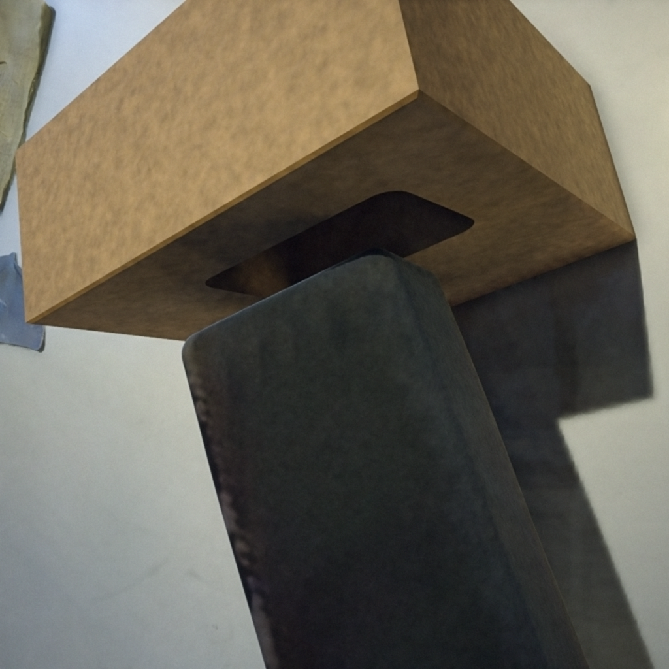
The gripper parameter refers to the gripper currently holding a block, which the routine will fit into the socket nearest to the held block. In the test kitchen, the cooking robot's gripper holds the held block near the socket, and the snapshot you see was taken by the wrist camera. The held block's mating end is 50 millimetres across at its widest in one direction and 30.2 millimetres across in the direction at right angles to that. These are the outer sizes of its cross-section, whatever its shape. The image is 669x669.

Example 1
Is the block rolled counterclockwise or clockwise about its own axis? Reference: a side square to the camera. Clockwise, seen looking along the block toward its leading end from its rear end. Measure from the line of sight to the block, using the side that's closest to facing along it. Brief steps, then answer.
Across its leading end, its midline runs from [217, 344] to [403, 252]
Square to the camera, that would run from [196, 335] to [411, 266]
So it's rolled about 25° counterclockwise
Answer: counterclockwise
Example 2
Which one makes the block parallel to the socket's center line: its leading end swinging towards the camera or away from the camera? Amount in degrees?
towards, 1°
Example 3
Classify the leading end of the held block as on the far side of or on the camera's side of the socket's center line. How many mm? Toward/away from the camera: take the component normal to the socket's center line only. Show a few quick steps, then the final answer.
Leading end at [304, 301], socket at [336, 254]
Gap along the axis ≈ 7.6 mm
Pushed straight in, it lands at [298, 266]
Its miss has a component of 5.1 px away from the camera
Scale that way ≈ 1.75 px/mm
Offset = 5.1 / 1.75 = 2.9 mm
Answer: far side, 2.9 mm
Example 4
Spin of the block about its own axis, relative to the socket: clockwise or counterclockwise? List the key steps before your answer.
Across its leading end, its midline runs from [217, 344] to [403, 252]
Matched to the socket, that would run from [230, 345] to [392, 248]
So it's rolled about 11° clockwise
Answer: clockwise
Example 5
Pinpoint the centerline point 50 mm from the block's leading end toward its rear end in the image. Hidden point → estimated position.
[382, 543]
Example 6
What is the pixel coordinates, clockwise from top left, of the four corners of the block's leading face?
[175, 338], [373, 235], [427, 265], [252, 349]
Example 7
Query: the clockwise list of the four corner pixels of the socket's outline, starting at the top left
[196, 284], [394, 182], [482, 223], [297, 304]
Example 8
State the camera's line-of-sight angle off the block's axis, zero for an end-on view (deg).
71°
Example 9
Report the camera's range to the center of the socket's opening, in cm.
14.6 cm
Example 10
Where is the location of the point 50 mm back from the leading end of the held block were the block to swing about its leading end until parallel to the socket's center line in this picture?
[346, 552]
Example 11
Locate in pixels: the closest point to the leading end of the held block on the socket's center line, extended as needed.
[343, 289]
